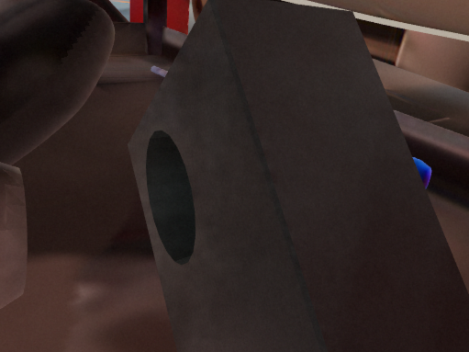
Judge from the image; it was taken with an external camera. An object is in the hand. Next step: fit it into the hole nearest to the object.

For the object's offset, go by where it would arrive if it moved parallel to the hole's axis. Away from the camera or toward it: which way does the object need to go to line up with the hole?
toward
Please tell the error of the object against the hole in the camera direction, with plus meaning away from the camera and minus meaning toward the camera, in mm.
+23.6 mm
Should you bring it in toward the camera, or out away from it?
In toward the camera
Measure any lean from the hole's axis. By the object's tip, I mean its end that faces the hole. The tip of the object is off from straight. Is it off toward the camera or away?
away
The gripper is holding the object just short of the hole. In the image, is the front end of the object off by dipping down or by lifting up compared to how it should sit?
down
